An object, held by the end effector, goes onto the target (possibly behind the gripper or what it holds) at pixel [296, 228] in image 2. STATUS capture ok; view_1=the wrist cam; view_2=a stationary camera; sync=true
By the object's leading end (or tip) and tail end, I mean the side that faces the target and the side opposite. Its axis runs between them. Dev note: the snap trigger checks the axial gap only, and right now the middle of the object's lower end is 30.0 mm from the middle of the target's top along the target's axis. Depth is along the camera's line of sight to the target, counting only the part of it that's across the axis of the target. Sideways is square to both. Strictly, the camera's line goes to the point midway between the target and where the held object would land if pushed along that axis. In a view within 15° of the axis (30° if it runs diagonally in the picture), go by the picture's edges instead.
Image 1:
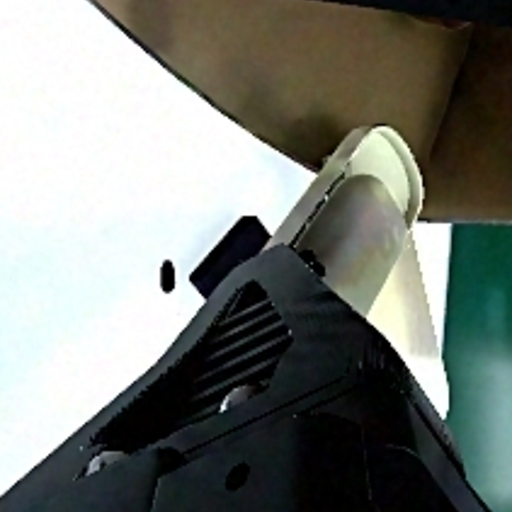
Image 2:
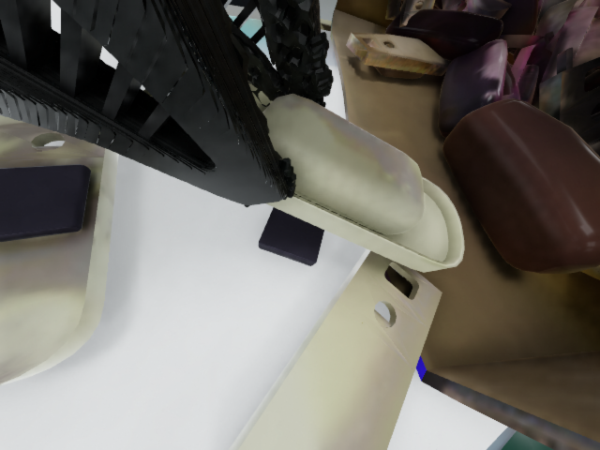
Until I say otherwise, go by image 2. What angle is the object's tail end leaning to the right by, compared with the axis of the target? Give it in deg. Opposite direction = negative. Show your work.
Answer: Leading end at [311, 176]
10 mm back along its center line: [325, 154]
If it were straight, that would be at [321, 152]
The difference has a component of 4.0 px to the right
At about 3.61 px/mm, that's 4.0 / 3.61 = 1.1 mm
Its tail end leans asin(1.1 / 10) = 6° that way, so its leading end points to the left
Answer: 6
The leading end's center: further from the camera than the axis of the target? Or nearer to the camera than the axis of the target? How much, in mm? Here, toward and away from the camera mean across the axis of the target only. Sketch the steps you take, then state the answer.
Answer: Image 2: leading end at [311, 176], target at [296, 228]
Image 1: leading end at [305, 282], target at [252, 276]
Let g be the gap along the axis, d the offset away from image 2's camera, and s the offset to the right in image 2
s ≈ -2.8 mm
In image 2 it looks 17.4 mm out along the axis: 0.46 g + 0.89 d + 0.03 s = 17.4
In image 1 it looks 13.8 mm out along the axis: 0.6 g - 0.61 d + 0.52 s = 13.8
Solving: g = 29.8 mm, d = 4.3 mm
Answer: 4.3 mm further
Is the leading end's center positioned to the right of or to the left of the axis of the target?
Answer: left
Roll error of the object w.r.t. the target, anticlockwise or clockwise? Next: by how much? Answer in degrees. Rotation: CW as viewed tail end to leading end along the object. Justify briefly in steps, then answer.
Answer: Across its leading end, its midline runs from [138, 90] to [441, 240]
Matched to the target, that would run from [137, 91] to [441, 238]
So it's rolled about 1° clockwise
Answer: 1 degree clockwise
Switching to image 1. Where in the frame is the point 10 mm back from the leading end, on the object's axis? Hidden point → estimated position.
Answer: [333, 282]
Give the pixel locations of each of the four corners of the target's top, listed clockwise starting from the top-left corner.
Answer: [257, 213], [300, 272], [247, 341], [198, 281]
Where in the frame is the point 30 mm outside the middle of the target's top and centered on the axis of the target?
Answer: [319, 287]
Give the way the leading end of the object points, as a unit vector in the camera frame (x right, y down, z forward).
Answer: [-0.74, 0.17, 0.65]
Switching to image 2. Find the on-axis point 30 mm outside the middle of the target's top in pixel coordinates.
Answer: [315, 189]
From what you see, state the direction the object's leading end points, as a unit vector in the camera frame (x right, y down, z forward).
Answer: [-0.32, 0.39, 0.86]
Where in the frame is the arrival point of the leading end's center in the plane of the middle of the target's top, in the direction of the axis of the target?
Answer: [293, 218]
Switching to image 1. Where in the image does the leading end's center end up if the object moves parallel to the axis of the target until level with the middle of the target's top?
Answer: [239, 272]
